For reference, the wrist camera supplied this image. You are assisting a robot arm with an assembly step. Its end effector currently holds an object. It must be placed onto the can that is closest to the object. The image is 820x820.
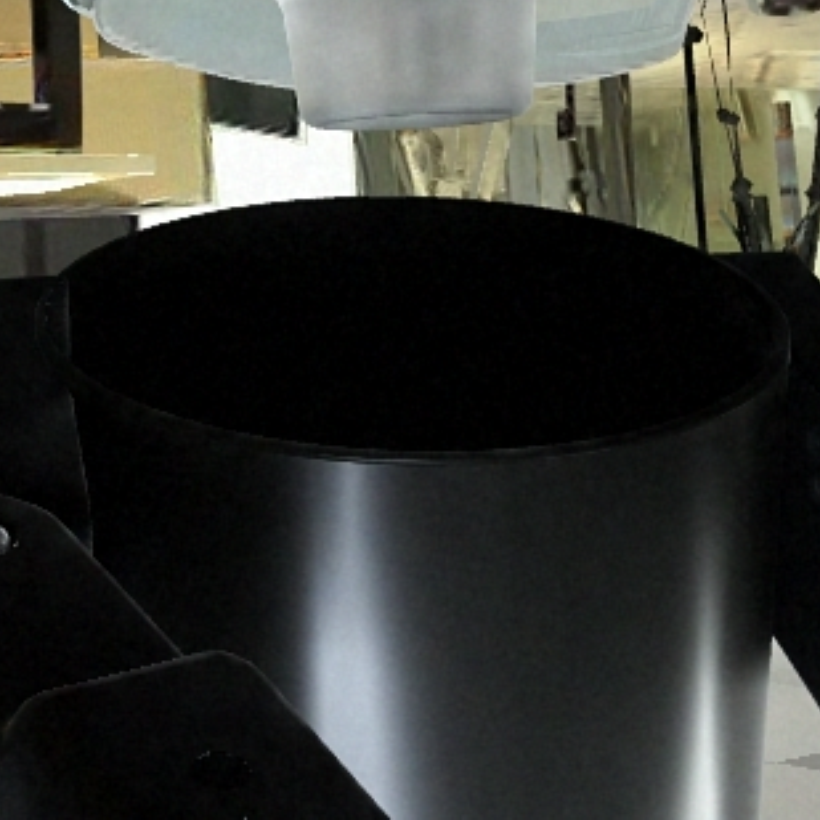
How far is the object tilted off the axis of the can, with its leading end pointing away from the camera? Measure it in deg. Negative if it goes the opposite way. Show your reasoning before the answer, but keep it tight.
If it were straight, the object would be seen about 90° from end-on
It's seen about 110° from end-on
Its tail end leans 110 - 90 = 20° farther from the camera, so its leading end points closer to the camera
Final answer: -20
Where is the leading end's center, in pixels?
(401, 304)
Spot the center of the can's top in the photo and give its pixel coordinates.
(417, 121)
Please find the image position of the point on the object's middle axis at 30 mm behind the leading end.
(400, 683)
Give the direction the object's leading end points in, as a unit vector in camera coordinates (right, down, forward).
[-0.03, -0.97, -0.23]
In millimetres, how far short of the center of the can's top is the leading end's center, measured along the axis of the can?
13.0 mm
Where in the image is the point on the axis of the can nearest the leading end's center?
(429, 302)
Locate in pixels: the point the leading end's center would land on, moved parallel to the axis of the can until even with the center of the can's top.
(390, 123)
